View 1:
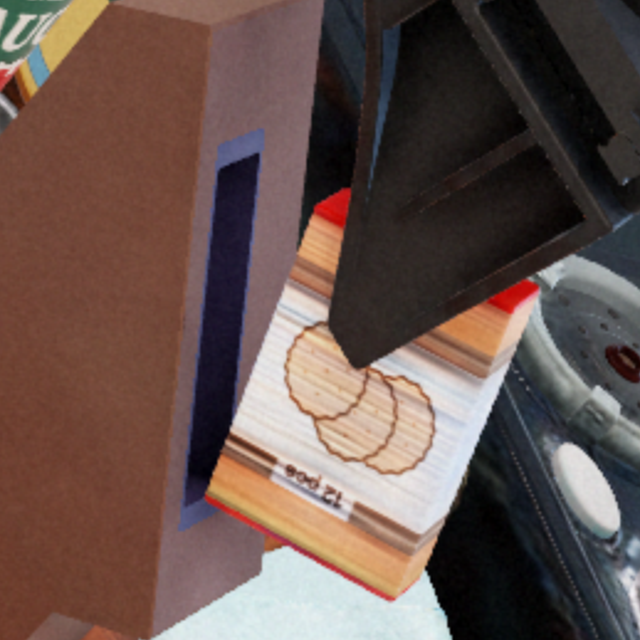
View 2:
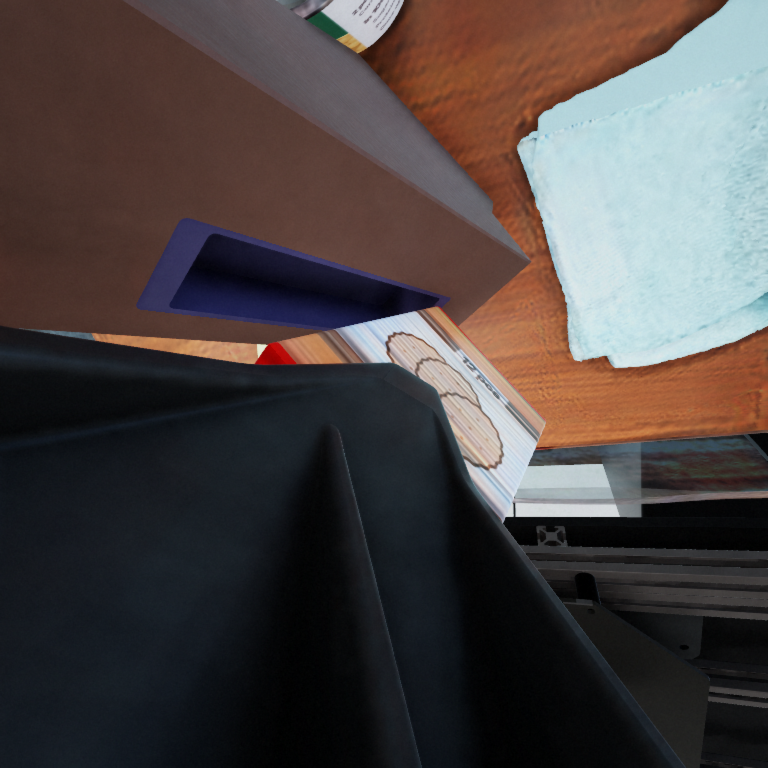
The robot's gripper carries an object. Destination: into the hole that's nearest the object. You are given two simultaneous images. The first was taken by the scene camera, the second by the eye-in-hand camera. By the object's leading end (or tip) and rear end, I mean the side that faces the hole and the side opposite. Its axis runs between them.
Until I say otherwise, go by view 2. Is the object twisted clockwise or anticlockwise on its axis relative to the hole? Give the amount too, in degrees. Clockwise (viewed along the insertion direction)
anticlockwise, 1°

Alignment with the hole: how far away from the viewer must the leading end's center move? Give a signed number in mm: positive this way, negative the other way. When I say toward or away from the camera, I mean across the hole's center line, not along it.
0

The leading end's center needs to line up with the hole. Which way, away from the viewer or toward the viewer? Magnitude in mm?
0 mm

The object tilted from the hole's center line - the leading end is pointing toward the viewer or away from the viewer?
toward

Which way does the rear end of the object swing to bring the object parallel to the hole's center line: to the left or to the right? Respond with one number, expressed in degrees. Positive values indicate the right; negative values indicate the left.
-11

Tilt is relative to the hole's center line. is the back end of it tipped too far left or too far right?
right
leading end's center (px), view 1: (272, 344)
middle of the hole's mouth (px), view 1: (221, 331)
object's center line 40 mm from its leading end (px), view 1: (433, 430)
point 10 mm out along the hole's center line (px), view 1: (262, 341)
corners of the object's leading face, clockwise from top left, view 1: (314, 203), (346, 184), (233, 478), (201, 501)
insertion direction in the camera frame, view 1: [-0.85, -0.22, 0.48]
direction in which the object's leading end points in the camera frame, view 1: [-0.83, -0.45, 0.33]
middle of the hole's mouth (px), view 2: (337, 302)
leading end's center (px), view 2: (360, 340)
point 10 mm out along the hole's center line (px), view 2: (355, 332)
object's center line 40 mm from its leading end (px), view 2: (472, 467)
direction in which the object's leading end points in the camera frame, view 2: [-0.65, -0.74, 0.15]
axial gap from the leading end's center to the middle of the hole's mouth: 13 mm
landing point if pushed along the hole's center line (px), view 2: (338, 301)
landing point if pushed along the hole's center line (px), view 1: (221, 331)
